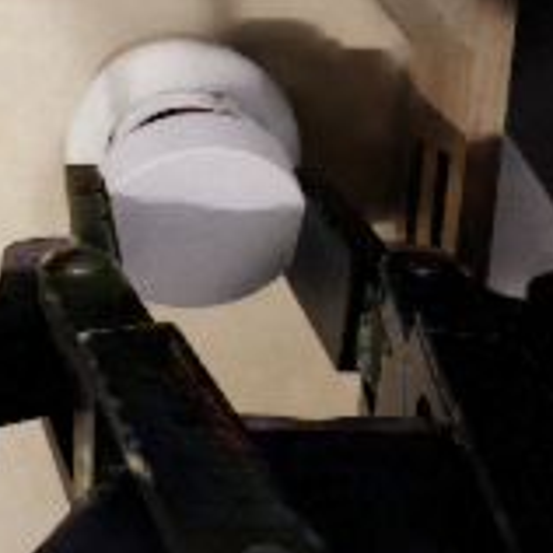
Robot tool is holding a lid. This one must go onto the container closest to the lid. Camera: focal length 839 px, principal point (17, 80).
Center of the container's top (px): (187, 179)
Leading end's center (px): (190, 195)
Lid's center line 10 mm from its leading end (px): (199, 230)
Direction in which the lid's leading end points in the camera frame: [0.01, -0.53, 0.85]
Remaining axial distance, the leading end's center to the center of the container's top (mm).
Can't tell exactly from nearly end-on: roughly 5 to 25 mm. A look from the side would help.
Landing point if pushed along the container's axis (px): (187, 181)
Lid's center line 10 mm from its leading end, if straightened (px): (194, 208)
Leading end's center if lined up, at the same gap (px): (191, 194)
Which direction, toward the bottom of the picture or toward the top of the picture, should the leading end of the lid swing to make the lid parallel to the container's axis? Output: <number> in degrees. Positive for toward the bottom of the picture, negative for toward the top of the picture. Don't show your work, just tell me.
25
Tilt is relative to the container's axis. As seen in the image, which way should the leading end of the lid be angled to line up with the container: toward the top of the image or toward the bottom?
bottom
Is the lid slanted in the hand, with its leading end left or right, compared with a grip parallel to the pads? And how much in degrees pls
0 degrees
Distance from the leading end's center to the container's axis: 0.3 mm
